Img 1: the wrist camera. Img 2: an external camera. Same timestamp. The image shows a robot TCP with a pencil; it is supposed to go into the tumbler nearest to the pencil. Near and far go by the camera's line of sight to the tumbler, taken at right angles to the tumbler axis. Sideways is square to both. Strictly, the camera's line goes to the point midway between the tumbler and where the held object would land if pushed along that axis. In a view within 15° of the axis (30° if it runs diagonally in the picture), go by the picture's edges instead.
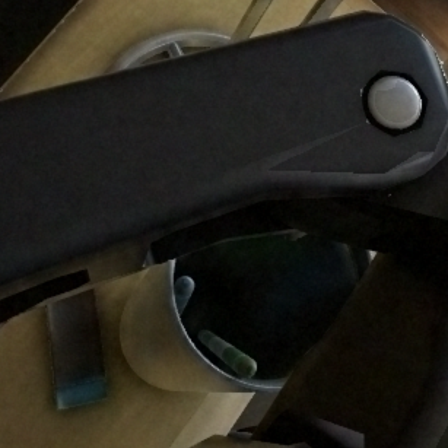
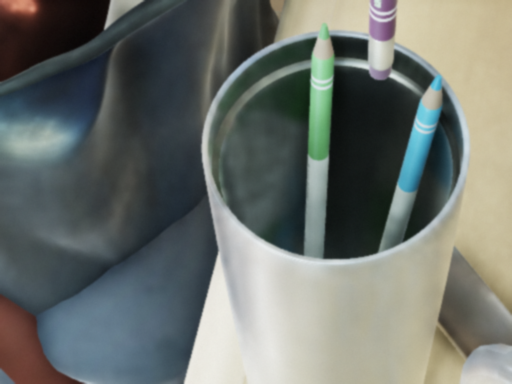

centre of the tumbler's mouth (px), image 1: (278, 277)
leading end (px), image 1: (290, 231)
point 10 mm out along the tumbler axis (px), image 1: (286, 273)
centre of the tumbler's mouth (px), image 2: (335, 142)
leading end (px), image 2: (380, 72)
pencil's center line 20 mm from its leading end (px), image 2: (382, 32)
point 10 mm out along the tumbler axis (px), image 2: (335, 126)
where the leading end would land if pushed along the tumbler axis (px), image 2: (376, 151)
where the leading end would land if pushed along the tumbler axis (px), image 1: (253, 256)

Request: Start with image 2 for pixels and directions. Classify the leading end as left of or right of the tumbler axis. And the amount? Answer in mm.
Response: 12.1 mm right

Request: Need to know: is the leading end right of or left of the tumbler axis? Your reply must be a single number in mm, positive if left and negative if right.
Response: -12.1

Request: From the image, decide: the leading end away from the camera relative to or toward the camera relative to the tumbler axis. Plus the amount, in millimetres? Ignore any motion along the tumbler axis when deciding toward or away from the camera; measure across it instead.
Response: 2.6 mm toward

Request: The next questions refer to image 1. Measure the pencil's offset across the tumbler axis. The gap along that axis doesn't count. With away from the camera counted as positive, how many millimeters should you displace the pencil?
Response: 4.4 mm

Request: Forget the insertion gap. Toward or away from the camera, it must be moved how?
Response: Away from the camera
